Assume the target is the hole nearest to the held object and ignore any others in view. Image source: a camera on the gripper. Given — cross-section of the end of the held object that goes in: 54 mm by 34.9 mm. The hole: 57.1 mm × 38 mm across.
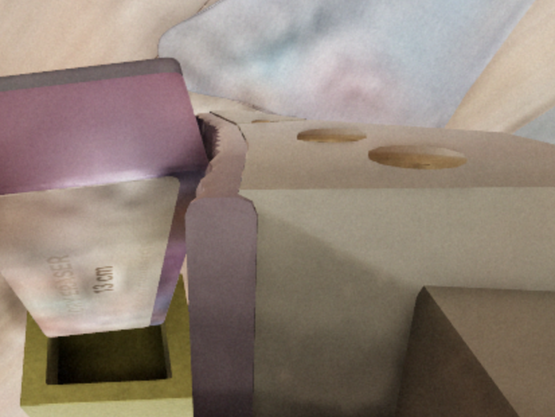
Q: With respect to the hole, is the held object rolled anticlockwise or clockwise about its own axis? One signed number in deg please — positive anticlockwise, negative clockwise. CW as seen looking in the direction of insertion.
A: +3

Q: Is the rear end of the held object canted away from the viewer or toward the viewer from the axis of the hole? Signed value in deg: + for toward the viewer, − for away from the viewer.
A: +8

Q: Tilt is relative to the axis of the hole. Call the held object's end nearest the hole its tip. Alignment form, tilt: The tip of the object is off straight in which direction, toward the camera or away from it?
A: The tip is off straight by 8° away from the camera.

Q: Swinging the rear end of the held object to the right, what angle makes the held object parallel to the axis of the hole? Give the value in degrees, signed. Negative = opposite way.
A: -1

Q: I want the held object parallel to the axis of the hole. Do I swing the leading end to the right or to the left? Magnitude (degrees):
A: right, 1°

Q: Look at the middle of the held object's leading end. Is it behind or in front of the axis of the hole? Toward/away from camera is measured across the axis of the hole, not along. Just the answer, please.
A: behind

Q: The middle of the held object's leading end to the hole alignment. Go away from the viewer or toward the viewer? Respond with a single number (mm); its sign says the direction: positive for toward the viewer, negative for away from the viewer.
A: +16.1
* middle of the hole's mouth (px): [106, 339]
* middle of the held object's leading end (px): [100, 294]
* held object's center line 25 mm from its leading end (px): [98, 276]
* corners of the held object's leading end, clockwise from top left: [45, 265], [149, 254], [161, 325], [48, 337]
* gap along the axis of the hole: 14.4 mm
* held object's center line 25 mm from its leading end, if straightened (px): [96, 269]
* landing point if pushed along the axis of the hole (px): [103, 306]
